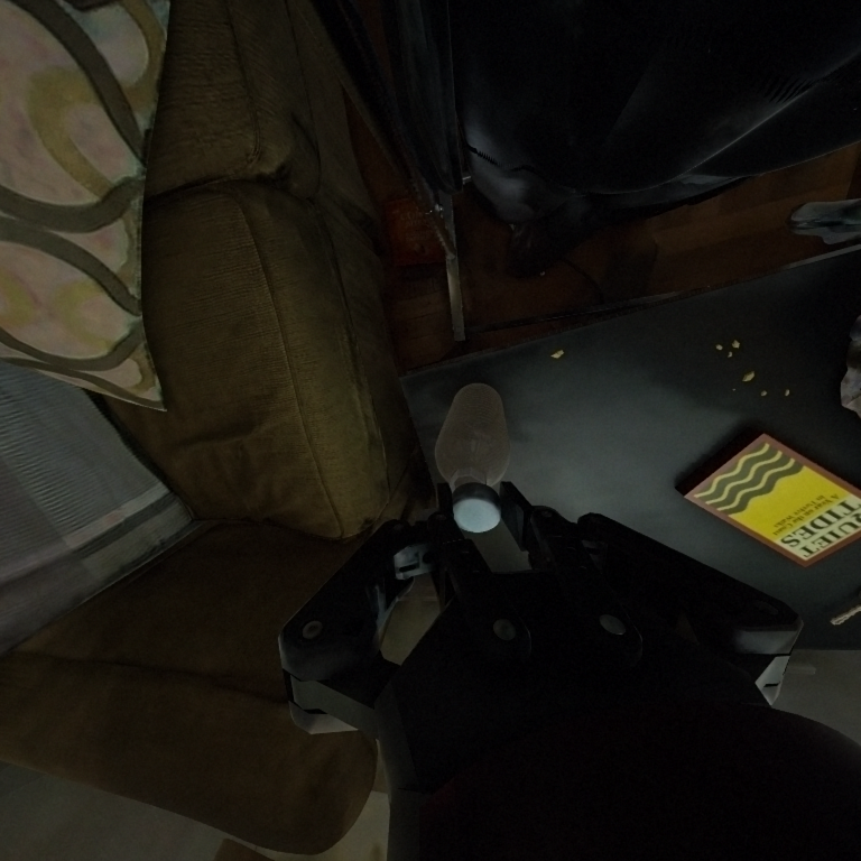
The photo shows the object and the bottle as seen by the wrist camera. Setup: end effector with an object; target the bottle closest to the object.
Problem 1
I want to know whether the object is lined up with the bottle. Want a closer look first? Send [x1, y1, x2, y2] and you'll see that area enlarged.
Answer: [410, 440, 530, 560]
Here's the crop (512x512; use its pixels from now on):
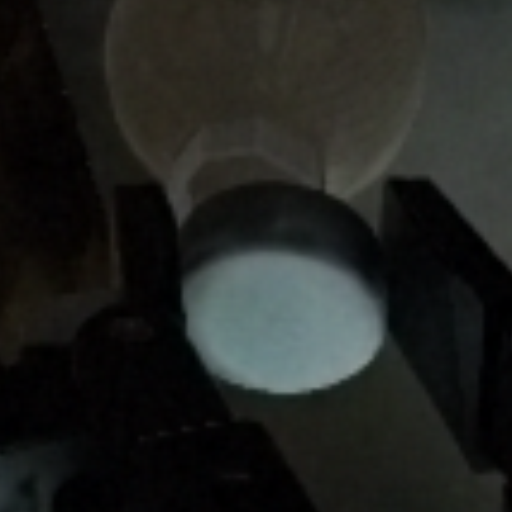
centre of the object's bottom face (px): (276, 257)
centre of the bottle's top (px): (244, 212)
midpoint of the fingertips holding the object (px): (271, 241)
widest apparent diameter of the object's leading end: 208 px
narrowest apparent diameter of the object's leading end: 148 px
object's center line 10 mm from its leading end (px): (274, 308)
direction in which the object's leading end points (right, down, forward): [0.17, -0.51, 0.85]
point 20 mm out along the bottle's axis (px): (236, 292)
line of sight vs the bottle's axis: 34.2 deg
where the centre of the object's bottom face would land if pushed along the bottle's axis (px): (279, 212)
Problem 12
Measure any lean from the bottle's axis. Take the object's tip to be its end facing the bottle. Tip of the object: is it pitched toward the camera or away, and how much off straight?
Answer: Toward, 8.6°
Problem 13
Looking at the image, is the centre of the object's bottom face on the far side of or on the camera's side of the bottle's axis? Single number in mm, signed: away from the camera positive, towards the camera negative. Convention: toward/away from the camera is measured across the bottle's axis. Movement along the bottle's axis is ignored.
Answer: -0.6
